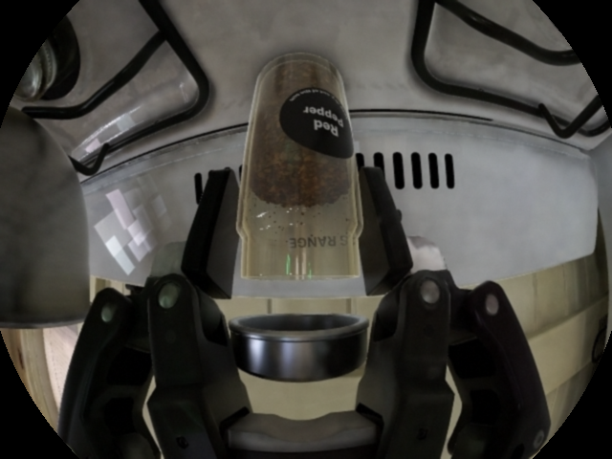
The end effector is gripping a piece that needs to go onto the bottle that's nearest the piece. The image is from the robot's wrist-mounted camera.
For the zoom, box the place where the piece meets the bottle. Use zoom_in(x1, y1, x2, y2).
zoom_in(180, 190, 410, 420)
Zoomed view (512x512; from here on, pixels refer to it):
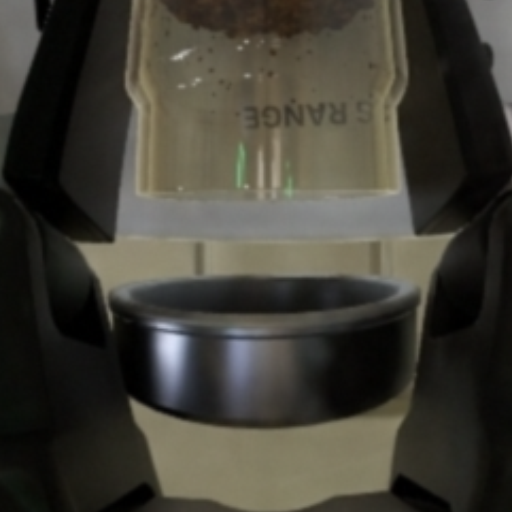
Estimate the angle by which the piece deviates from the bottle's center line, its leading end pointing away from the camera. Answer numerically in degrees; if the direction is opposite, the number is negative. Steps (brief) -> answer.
If it were straight, the piece would be seen about 98° from end-on
It's seen about 97° from end-on
Its rear end leans 98 - 97 = 1° towards the camera, so its leading end points away from the camera
Answer: 1
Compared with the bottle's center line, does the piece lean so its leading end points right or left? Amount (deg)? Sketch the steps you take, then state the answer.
Leading end at (264, 288)
10 mm back along its center line: (265, 352)
If it were straight, that would be at (265, 352)
The difference has a component of 0.3 px right
At about 6.69 px/mm, that's 0.3 / 6.69 = 0.0 mm
Its rear end leans asin(0.0 / 10) = 0° that way
Answer: 0°
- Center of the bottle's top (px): (268, 197)
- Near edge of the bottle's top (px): (269, 190)
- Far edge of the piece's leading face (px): (264, 273)
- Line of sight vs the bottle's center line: 88°
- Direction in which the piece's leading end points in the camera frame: [-0.02, -0.96, 0.27]
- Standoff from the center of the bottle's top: 13.8 mm
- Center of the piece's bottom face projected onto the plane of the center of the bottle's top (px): (262, 198)
